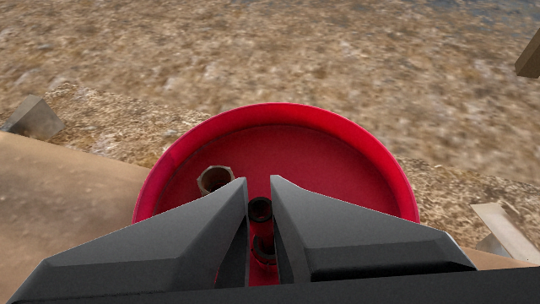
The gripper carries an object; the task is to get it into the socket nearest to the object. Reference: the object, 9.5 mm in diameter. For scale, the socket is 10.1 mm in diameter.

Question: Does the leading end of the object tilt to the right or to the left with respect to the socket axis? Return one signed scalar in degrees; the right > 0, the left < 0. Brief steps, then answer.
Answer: Leading end at (262,224)
10 mm back along its center line: (261,214)
If it were straight, that would be at (261,213)
The difference has a component of 0.0 px to the left
At about 2.86 px/mm, that's 0.0 / 2.86 = 0.0 mm
Its top leans asin(0.0 / 10) = 0° that way
=> 0
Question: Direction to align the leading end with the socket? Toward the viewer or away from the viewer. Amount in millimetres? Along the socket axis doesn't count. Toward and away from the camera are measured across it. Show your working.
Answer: Leading end at (262,224), socket at (270,241)
Gap along the axis ≈ 6.3 mm
Pushed straight in, it lands at (263,231)
Its miss has a component of 11.0 px away from the viewer
Scale that way ≈ 2.48 px/mm
Offset = 11.0 / 2.48 = 4.4 mm
=> Toward, 4.4 mm
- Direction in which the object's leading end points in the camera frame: [0.03, 0.55, 0.84]
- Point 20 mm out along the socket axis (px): (268,219)
